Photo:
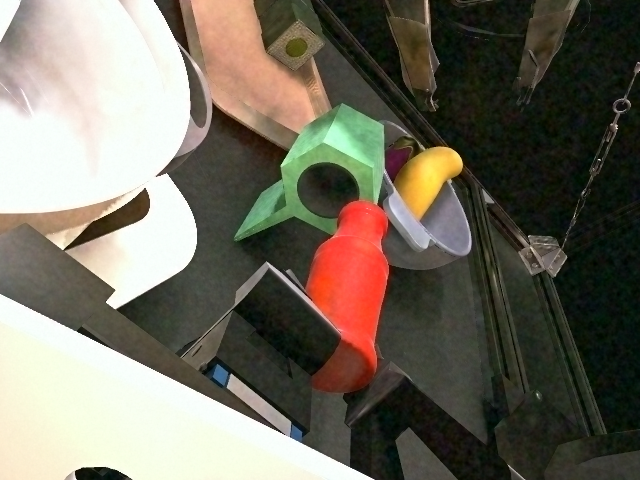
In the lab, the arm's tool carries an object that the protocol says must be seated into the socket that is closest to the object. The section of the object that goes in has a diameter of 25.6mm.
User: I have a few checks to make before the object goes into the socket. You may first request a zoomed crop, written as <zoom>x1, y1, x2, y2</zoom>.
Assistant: <zoom>270, 120, 590, 440</zoom>
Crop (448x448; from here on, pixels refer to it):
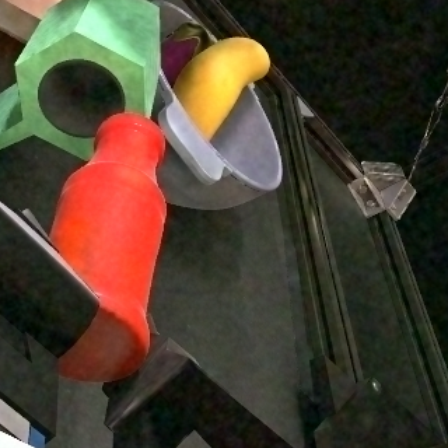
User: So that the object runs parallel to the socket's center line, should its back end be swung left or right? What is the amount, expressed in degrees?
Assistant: Right, 1°
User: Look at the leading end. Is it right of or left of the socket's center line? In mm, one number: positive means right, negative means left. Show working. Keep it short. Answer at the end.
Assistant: Leading end at (131, 139), socket at (81, 100)
Gap along the axis ≈ 19.7 mm
Pushed straight in, it lands at (138, 108)
Its miss has a component of 57.3 px right
Scale that way ≈ 3.02 px/mm
Offset = 57.3 / 3.02 = 19.0 mm
Final answer: 19.0
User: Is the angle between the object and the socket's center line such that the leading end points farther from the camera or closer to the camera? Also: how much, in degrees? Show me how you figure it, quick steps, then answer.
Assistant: Leading end at (131, 139)
50 mm back along its center line: (98, 258)
If it were straight, that would be at (105, 245)
The difference has a component of 14.9 px farther from the camera
At about 3.0 px/mm, that's 14.9 / 3.0 = 5.0 mm
Its back end leans asin(5.0 / 50) = 6° that way, so its leading end points closer to the camera
Final answer: Closer, 6°
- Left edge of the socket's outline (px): (41, 87)
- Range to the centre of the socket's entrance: 22.8 cm
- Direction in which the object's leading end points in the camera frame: [0.23, -0.63, 0.74]
